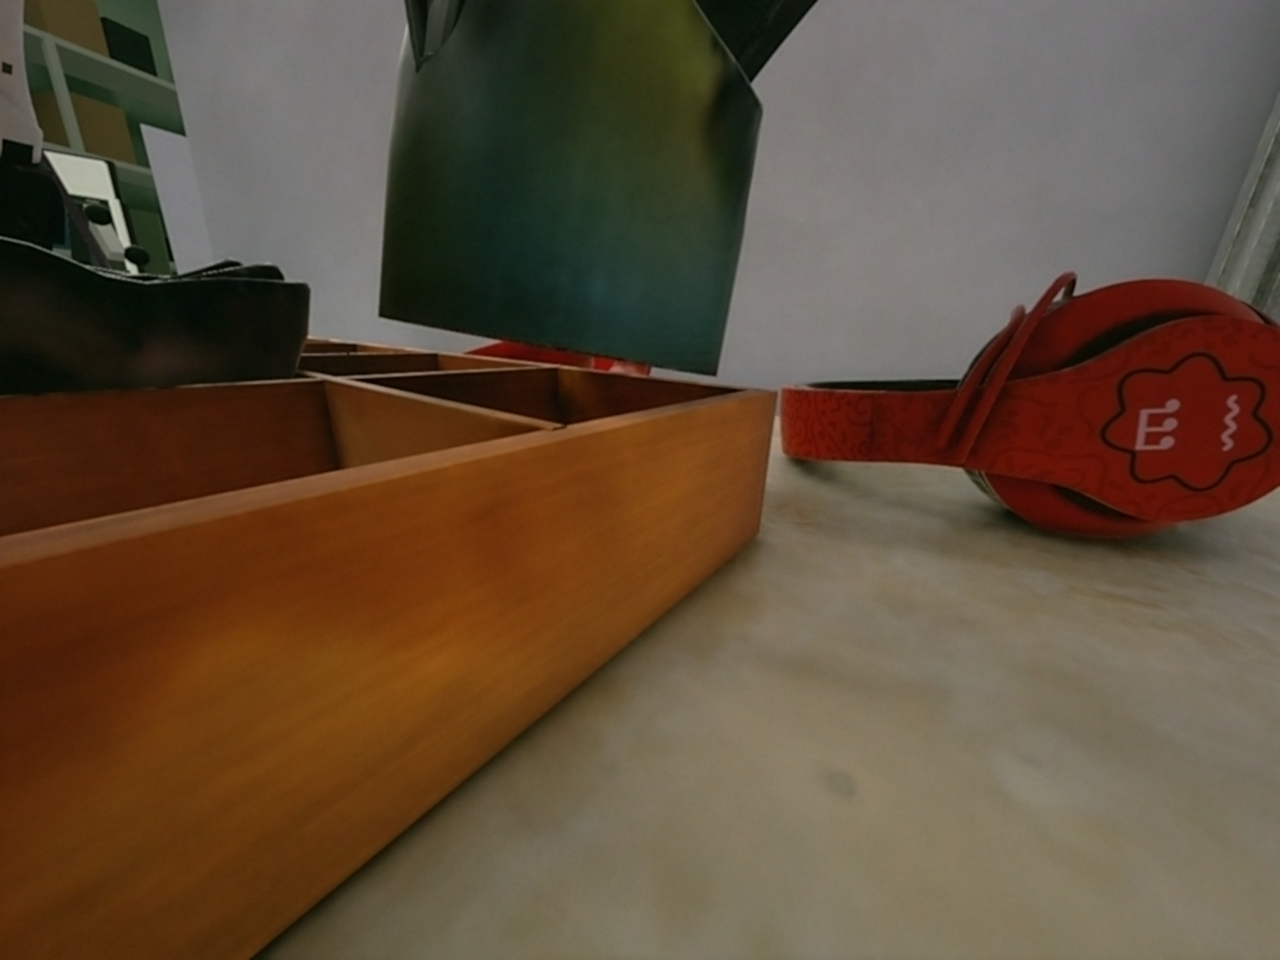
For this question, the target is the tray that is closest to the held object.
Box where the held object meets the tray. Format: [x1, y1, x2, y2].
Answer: [280, 0, 930, 650]
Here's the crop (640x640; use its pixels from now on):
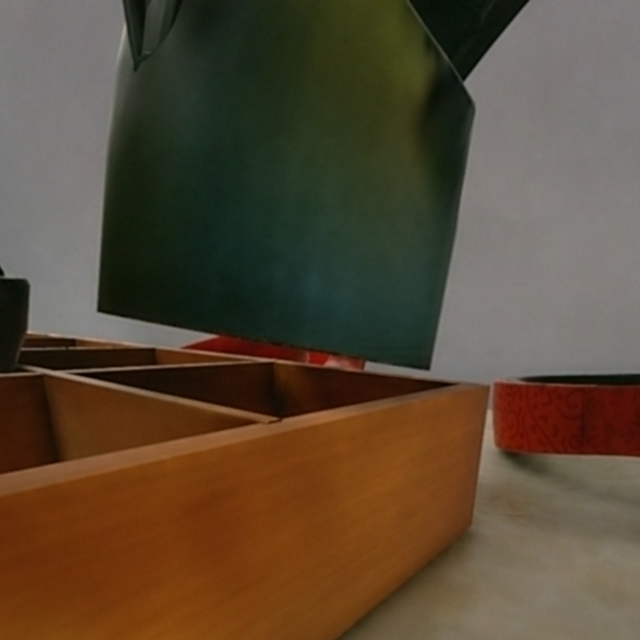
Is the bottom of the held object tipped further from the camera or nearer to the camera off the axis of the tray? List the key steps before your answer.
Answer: If it were straight, the held object would be seen about 87° from end-on
It's seen about 91° from end-on
Its rear end leans 91 - 87 = 4° further from the camera, so its bottom points nearer to the camera
So: Nearer
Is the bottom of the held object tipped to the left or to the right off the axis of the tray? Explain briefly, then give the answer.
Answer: Bottom at (274, 347)
50 mm back along its center line: (299, 152)
If it were straight, that would be at (273, 141)
The difference has a component of 27.5 px to the right
At about 3.96 px/mm, that's 27.5 / 3.96 = 6.9 mm
Its rear end leans asin(6.9 / 50) = 8° that way, so its bottom points to the left
So: Left
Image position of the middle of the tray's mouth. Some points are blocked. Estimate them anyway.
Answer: (273, 379)
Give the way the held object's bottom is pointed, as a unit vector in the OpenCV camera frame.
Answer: [-0.17, 0.96, 0.21]
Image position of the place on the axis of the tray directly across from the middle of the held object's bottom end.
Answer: (273, 347)
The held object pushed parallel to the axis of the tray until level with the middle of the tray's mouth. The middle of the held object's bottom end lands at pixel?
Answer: (275, 378)
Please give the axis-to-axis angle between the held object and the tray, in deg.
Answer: 9
